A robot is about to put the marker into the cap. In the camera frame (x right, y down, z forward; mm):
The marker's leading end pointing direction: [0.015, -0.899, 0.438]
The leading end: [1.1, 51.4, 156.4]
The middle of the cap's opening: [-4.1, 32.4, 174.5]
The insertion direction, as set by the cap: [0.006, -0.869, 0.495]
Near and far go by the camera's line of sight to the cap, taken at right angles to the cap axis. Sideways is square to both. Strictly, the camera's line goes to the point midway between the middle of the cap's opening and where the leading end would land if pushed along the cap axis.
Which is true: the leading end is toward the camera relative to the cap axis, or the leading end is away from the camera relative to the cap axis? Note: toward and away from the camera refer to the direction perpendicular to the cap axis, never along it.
Toward
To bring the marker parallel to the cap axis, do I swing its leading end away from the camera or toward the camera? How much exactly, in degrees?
Away, 4°
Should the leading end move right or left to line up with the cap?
Left
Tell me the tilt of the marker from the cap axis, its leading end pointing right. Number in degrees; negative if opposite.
0
